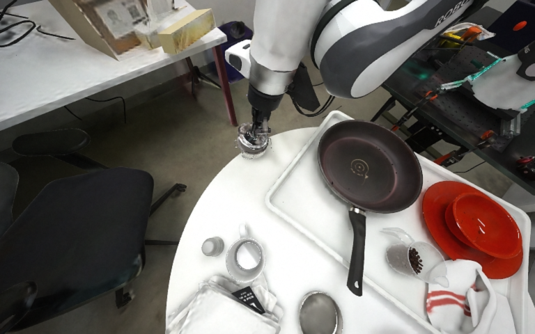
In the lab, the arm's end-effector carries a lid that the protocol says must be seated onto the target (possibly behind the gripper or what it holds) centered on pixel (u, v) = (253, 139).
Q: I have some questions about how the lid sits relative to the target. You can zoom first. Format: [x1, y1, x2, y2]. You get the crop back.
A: [210, 80, 310, 180]
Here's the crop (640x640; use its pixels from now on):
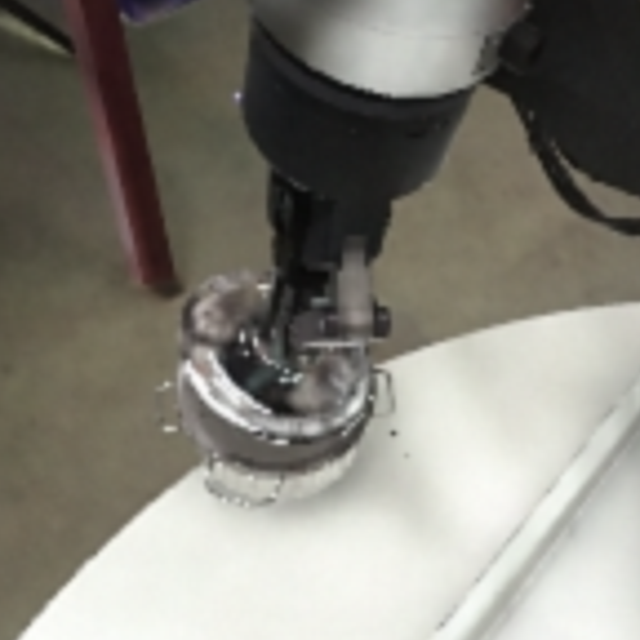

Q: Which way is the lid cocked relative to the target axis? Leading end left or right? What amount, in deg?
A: Left, 21 degrees

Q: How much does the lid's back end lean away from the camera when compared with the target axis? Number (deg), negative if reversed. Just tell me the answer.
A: 0

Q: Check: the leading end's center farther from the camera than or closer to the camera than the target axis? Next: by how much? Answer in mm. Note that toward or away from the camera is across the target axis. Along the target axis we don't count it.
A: Hard to tell from this view: somewhere between 11.0 mm closer and 0.0 mm. A closer look or another angle would help.

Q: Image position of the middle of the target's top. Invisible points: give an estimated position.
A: [276, 382]

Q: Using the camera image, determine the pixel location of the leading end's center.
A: [278, 355]

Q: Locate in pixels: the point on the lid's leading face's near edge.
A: [283, 444]

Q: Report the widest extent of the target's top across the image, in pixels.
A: 203 px

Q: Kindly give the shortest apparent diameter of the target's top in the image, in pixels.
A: 169 px

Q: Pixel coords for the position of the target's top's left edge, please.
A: [173, 387]

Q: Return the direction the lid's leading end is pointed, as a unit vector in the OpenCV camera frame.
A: [-0.40, 0.41, 0.82]

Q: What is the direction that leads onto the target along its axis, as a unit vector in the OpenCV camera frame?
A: [-0.05, 0.42, 0.91]

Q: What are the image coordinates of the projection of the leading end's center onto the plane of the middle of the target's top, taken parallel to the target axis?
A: [280, 389]
